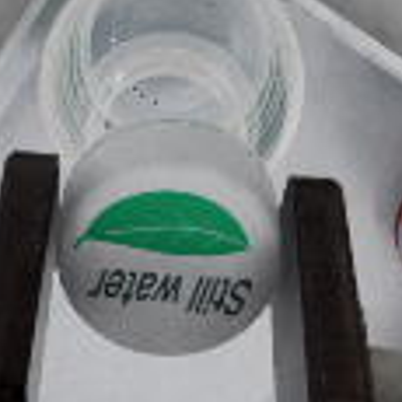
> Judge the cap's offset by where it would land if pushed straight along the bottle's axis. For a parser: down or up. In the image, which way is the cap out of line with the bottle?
down

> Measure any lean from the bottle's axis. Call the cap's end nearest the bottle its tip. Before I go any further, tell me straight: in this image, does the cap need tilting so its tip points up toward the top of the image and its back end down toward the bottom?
No

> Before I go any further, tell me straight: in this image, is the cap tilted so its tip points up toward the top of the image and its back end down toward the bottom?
Yes

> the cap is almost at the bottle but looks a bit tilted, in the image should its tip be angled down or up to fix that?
its tip should be angled down.
